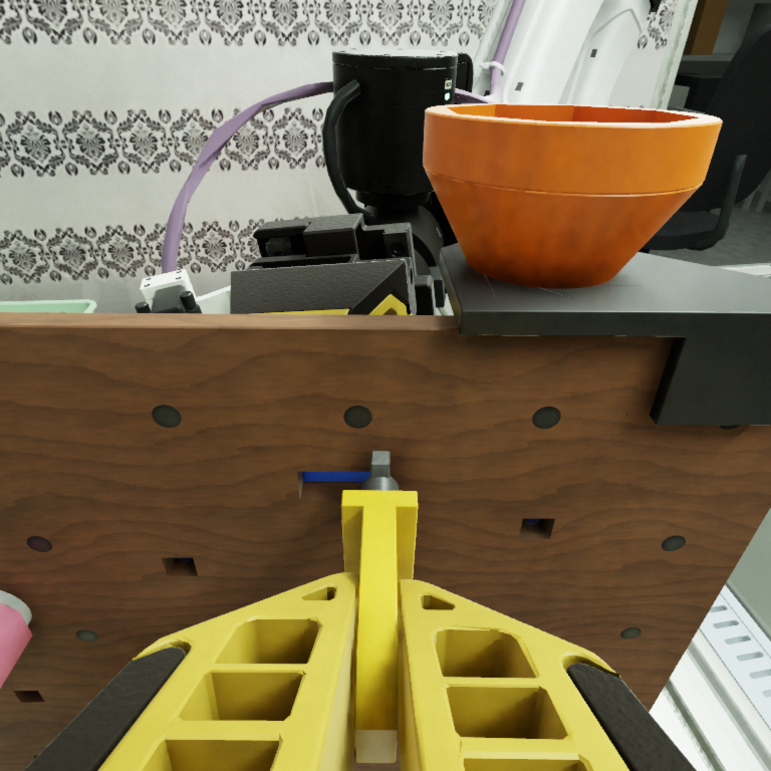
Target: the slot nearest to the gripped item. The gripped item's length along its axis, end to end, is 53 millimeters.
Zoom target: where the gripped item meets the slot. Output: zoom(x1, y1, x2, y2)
zoom(150, 360, 550, 760)
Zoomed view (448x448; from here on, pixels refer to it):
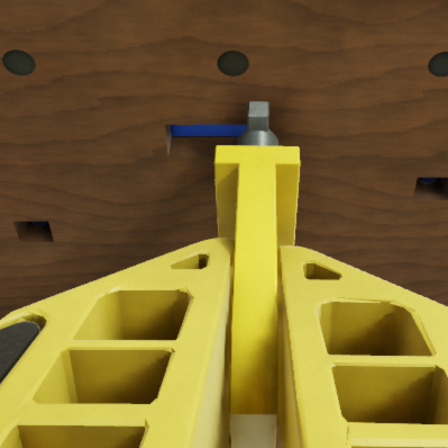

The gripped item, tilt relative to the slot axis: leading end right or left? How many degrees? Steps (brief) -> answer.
Leading end at (258, 129)
50 mm back along its center line: (253, 409)
If it were straight, that would be at (260, 400)
The difference has a component of 5.8 px left
At about 7.66 px/mm, that's 5.8 / 7.66 = 0.8 mm
Its tail end leans asin(0.8 / 50) = 1° that way, so its leading end points right
Answer: Right, 1 degree

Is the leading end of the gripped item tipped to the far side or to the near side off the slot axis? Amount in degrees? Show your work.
Leading end at (258, 129)
50 mm back along its center line: (253, 409)
If it were straight, that would be at (260, 400)
The difference has a component of 10.1 px to the far side
At about 3.72 px/mm, that's 10.1 / 3.72 = 2.7 mm
Its tail end leans asin(2.7 / 50) = 3° that way, so its leading end points to the near side
Answer: Near side, 3 degrees

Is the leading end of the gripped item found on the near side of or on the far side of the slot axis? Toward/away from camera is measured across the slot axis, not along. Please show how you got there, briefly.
Leading end at (258, 129), slot at (210, 140)
Gap along the axis ≈ 2.1 mm
Pushed straight in, it lands at (258, 122)
Its miss has a component of 19.7 px to the near side
Scale that way ≈ 3.6 px/mm
Offset = 19.7 / 3.6 = 5.5 mm
Answer: Near side

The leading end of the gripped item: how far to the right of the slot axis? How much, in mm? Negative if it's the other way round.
+9.6

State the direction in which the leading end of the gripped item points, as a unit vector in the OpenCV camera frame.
[0.00, -0.60, 0.80]

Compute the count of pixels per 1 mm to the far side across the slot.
3.5

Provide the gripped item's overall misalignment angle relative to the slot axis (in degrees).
3 degrees
